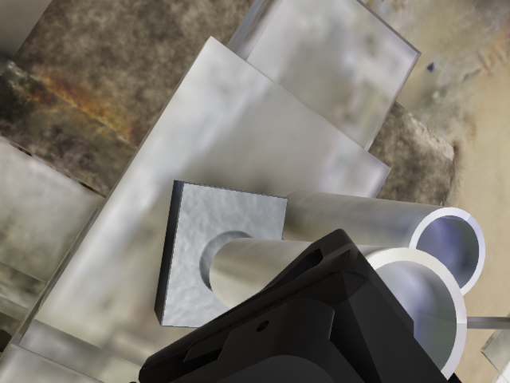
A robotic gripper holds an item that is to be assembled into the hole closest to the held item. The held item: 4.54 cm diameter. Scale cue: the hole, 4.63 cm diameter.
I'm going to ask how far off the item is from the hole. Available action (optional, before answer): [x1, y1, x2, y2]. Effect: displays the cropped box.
[160, 190, 290, 320]
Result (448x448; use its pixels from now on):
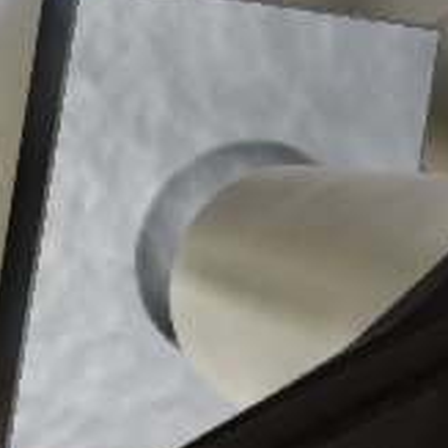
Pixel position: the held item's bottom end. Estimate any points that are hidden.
(290, 289)
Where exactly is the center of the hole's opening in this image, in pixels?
(248, 253)
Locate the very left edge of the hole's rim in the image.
(134, 261)
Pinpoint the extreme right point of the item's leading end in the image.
(406, 280)
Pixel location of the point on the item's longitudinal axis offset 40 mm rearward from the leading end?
(361, 312)
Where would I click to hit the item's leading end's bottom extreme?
(295, 415)
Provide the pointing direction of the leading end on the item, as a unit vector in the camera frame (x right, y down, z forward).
[-0.31, 0.08, 0.95]
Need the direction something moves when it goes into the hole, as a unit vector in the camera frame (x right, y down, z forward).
[-0.32, -0.05, 0.94]
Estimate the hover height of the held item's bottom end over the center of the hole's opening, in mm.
29.3 mm
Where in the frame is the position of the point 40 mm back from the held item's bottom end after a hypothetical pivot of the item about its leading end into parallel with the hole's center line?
(366, 344)
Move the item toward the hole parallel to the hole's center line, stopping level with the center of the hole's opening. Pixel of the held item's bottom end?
(246, 257)
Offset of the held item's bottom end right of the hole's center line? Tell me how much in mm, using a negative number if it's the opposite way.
-0.3
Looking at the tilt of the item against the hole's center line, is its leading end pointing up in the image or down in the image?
down
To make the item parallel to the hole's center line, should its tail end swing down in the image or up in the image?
down
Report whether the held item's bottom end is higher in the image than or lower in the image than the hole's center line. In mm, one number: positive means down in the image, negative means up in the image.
0.7
